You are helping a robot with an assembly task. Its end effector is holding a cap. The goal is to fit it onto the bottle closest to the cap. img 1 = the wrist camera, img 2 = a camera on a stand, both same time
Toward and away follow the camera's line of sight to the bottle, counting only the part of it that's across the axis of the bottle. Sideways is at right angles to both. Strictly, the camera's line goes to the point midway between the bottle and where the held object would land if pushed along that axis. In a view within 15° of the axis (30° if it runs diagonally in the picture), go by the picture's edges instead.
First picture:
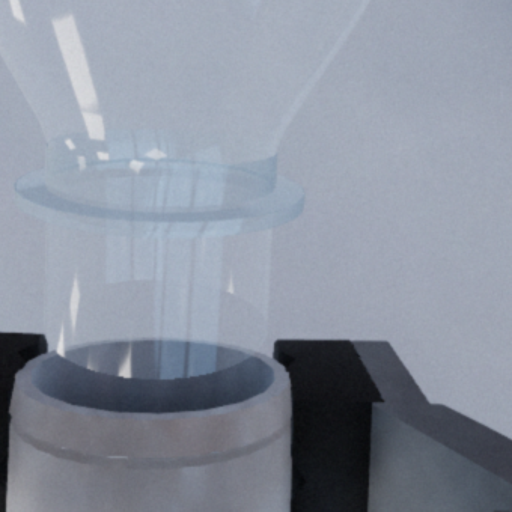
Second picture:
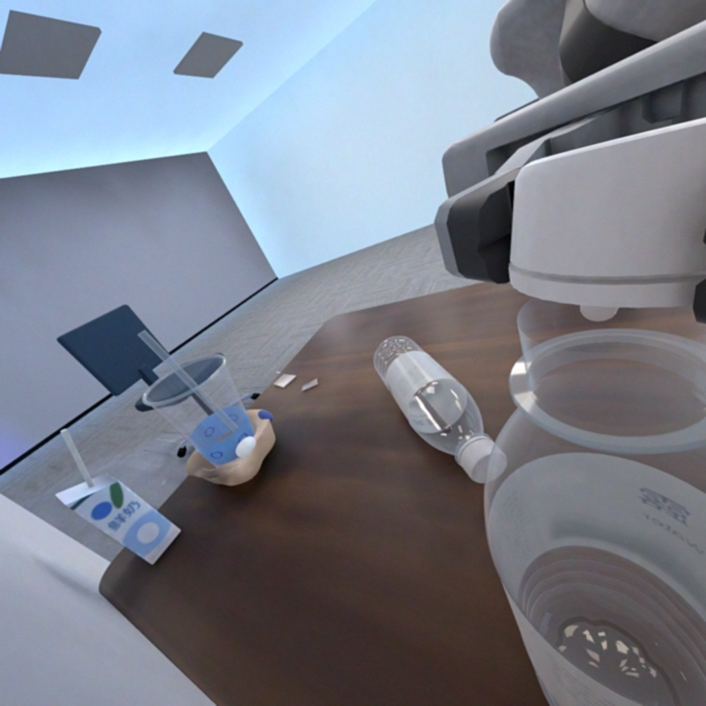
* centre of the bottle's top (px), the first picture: (161, 199)
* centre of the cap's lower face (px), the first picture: (154, 369)
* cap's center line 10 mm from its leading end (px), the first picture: (151, 465)
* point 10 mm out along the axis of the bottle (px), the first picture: (158, 283)
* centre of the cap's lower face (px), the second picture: (619, 274)
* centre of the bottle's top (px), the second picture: (607, 373)
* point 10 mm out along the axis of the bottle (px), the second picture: (606, 329)
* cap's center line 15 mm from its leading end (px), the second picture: (641, 165)
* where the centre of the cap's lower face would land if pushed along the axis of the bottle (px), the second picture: (618, 367)
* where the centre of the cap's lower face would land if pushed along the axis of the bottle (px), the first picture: (160, 205)
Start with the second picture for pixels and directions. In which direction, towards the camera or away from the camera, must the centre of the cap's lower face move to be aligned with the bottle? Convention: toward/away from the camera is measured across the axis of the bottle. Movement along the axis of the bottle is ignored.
towards
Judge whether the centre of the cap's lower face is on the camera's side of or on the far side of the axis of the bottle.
far side
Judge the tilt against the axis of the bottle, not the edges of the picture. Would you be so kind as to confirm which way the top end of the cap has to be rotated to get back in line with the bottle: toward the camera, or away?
Toward
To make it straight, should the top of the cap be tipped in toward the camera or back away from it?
It should be tipped 10 degrees in toward the camera.
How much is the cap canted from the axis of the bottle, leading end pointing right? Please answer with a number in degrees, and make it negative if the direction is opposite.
-8
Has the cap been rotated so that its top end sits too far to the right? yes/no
yes
